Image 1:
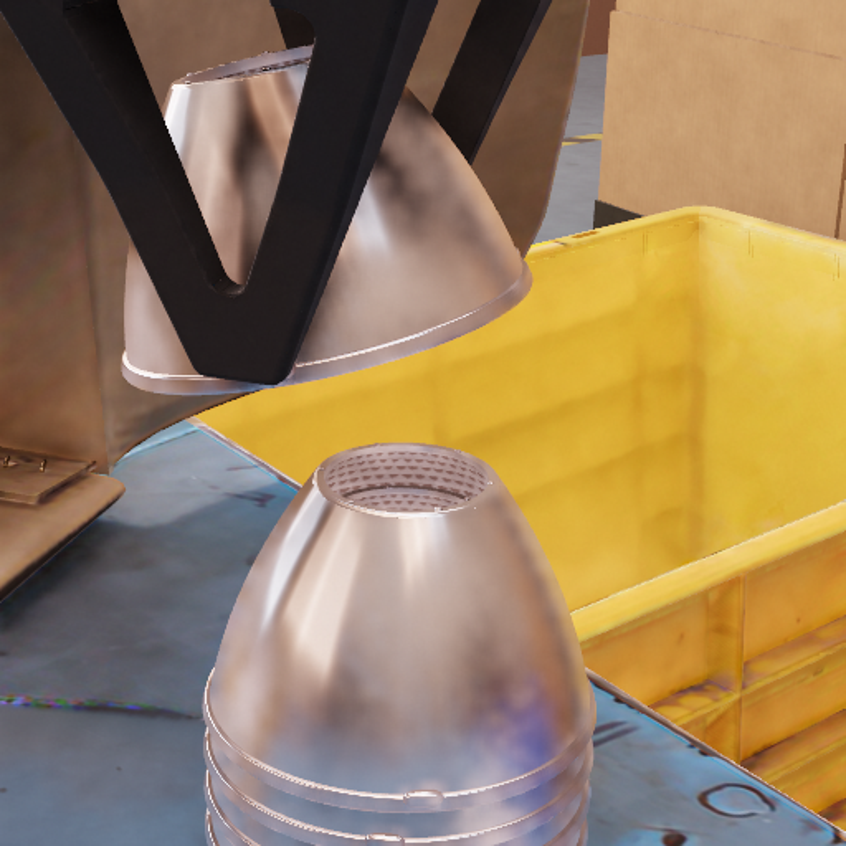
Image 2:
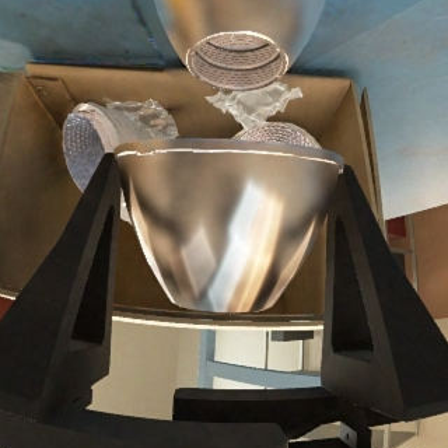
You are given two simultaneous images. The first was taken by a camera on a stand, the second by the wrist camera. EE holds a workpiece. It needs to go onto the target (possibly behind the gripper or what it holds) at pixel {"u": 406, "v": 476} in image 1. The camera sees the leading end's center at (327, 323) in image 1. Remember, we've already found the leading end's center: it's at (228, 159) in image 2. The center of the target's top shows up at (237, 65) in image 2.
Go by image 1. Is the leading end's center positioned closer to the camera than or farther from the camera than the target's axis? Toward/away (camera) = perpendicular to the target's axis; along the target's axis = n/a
farther
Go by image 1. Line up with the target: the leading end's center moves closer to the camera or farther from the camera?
closer
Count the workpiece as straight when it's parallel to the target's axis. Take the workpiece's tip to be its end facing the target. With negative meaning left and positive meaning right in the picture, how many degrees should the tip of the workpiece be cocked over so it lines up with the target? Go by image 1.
-14°
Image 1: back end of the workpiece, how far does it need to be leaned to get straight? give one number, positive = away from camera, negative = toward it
-4°
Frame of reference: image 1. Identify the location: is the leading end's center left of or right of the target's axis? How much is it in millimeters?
14 mm left
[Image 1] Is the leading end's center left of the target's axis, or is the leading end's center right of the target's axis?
left
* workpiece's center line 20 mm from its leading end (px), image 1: (301, 209)
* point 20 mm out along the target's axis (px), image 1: (409, 367)
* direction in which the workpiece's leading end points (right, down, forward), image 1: [0.21, 0.93, 0.29]
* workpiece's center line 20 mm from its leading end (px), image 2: (225, 223)
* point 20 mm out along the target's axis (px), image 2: (235, 121)
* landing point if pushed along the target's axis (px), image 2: (231, 90)
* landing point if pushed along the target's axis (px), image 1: (326, 462)
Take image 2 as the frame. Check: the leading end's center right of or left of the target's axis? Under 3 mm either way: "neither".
neither
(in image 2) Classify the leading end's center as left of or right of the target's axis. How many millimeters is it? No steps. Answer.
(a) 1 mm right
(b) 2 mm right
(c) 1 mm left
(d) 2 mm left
d
